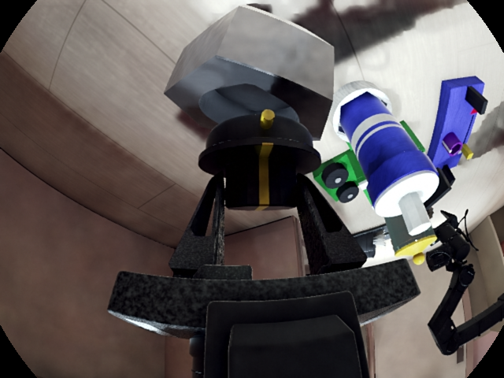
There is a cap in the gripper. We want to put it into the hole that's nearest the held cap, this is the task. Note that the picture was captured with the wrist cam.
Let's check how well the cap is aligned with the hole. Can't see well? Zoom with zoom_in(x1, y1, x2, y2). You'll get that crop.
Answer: zoom_in(160, 0, 460, 300)
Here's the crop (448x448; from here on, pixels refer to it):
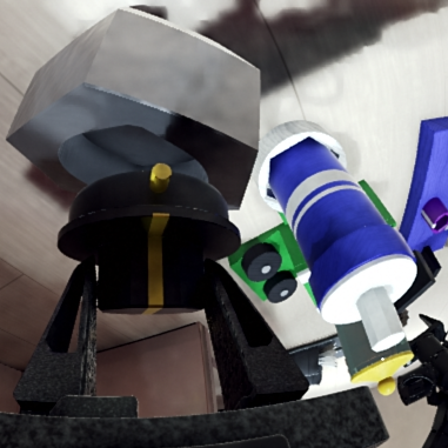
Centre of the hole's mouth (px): x=131, y=172
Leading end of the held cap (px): x=148, y=208
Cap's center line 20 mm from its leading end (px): x=149, y=250
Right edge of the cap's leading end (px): x=219, y=212
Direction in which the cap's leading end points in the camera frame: [0.00, -0.99, 0.16]
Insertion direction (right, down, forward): [0.20, -0.98, 0.07]
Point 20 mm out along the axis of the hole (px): x=123, y=207

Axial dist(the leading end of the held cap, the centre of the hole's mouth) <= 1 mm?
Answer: No
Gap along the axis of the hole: 23 mm
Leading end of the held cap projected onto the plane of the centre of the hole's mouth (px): x=157, y=163
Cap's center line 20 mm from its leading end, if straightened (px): x=139, y=250

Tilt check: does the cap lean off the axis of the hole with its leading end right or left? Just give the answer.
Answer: Left

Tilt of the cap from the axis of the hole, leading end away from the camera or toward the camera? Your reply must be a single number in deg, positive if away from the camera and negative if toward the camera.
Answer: 6

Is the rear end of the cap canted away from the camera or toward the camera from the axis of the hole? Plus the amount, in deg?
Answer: 6° toward

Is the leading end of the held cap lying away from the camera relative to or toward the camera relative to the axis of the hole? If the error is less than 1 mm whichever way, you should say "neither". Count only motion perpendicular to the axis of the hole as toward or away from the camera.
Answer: Toward
